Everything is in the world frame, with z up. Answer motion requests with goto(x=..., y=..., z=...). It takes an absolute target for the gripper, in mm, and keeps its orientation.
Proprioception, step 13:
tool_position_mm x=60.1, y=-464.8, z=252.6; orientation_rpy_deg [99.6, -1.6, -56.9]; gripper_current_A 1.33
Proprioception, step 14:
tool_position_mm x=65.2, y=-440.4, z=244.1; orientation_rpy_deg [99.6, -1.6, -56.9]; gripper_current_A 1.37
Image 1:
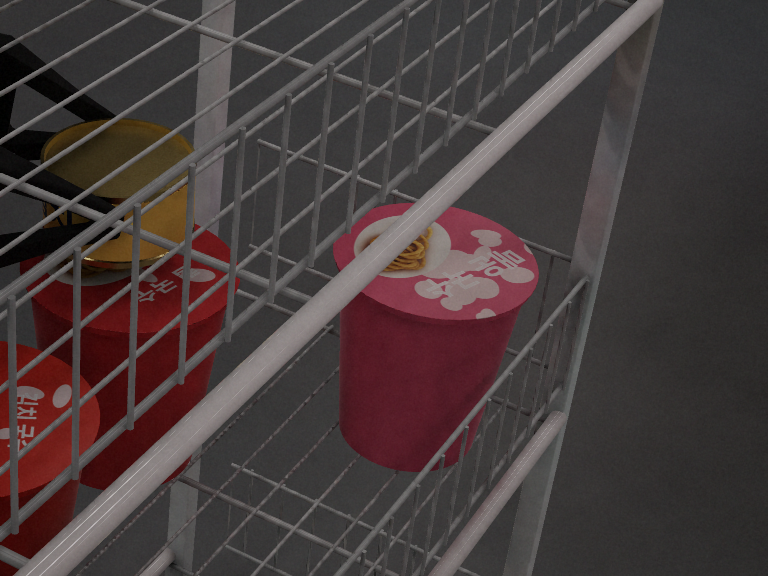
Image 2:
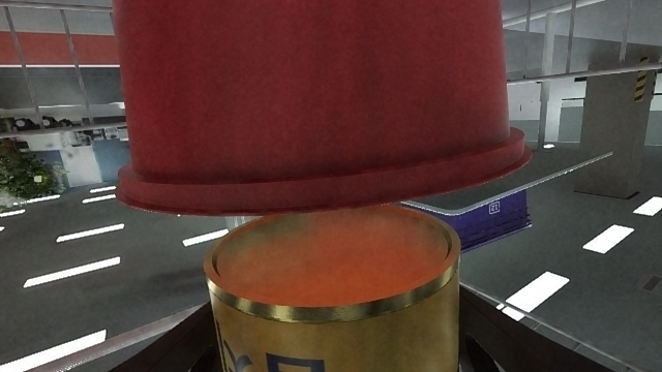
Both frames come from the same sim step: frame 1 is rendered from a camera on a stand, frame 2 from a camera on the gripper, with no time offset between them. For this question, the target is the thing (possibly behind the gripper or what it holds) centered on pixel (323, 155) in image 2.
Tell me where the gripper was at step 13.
x=60.1, y=-464.8, z=252.6
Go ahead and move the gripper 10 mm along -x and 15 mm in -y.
goto(x=55.2, y=-455.4, z=244.1)
